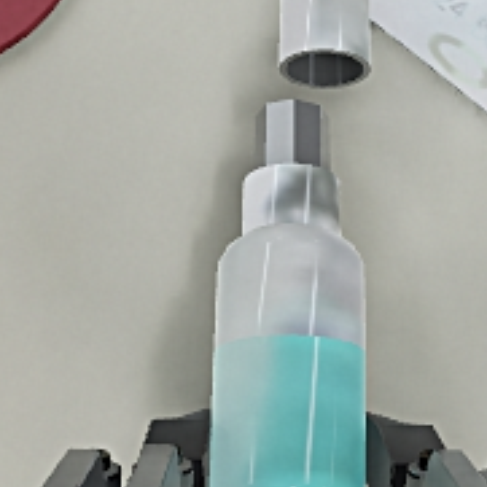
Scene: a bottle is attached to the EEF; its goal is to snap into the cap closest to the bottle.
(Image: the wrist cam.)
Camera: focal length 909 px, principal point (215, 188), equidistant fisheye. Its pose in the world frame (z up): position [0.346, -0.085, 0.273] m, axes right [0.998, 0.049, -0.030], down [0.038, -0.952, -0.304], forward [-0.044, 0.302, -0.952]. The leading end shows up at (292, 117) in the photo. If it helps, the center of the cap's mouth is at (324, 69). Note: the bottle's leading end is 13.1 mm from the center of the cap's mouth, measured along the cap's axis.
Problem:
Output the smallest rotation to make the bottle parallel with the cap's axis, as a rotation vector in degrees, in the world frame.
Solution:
[7, 0, -1]
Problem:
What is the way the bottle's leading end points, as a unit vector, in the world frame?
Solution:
[-0.01, 0.99, -0.12]
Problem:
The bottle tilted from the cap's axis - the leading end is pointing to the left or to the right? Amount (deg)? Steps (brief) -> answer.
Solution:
Leading end at (292, 117)
50 mm back along its center line: (290, 296)
If it were straight, that would be at (287, 301)
The difference has a component of 3.7 px to the right
At about 4.01 px/mm, that's 3.7 / 4.01 = 0.9 mm
Its rear end leans asin(0.9 / 50) = 1° that way, so its leading end points to the left
Answer: Left, 1°
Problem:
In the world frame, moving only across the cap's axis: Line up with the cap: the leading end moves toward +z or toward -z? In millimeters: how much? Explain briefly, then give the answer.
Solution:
Move to the right ≈ 8.7 mm, along [1.00, 0.00, 0.06]
Move further from the camera ≈ -2.7 mm, along [0.06, 0.00, -1.00]
z: 8.7 × 0.06 + -2.7 × -1.0 = 3.2 mm
Answer: +z, 3.2 mm
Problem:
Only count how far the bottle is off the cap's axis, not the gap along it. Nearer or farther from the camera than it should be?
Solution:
farther
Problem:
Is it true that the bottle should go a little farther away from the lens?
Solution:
No
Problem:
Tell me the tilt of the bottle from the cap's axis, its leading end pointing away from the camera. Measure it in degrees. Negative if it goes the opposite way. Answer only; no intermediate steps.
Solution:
7
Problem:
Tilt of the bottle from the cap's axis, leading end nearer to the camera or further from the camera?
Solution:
Further
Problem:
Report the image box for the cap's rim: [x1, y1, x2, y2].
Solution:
[285, 52, 364, 85]
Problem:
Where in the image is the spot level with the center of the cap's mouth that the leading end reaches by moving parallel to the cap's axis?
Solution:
(293, 73)
